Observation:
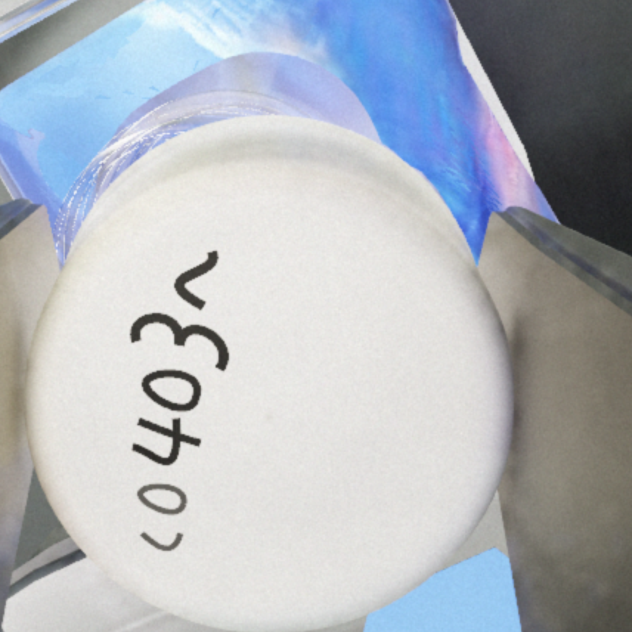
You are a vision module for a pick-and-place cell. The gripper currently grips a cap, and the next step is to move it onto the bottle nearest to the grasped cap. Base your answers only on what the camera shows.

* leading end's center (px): x=269, y=325
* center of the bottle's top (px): x=181, y=262
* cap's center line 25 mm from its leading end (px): x=268, y=414
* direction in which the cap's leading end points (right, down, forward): [0.02, -0.27, 0.96]
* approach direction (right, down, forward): [0.17, -0.23, 0.96]
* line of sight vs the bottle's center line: 17°
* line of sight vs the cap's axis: 16°
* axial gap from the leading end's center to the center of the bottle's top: 29.5 mm
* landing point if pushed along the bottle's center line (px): x=306, y=264
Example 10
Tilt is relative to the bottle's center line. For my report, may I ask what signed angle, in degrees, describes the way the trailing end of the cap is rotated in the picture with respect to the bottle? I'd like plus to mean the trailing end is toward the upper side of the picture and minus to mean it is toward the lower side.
-2°
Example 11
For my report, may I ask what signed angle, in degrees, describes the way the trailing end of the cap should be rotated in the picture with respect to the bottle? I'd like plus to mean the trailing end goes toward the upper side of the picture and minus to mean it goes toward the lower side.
+2°
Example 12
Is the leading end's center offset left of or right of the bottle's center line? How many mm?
right, 15.2 mm
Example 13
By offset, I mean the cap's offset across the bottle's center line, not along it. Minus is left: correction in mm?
-15.2 mm
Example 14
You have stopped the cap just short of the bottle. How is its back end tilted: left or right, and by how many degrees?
Right, 9°
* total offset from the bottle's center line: 15.2 mm
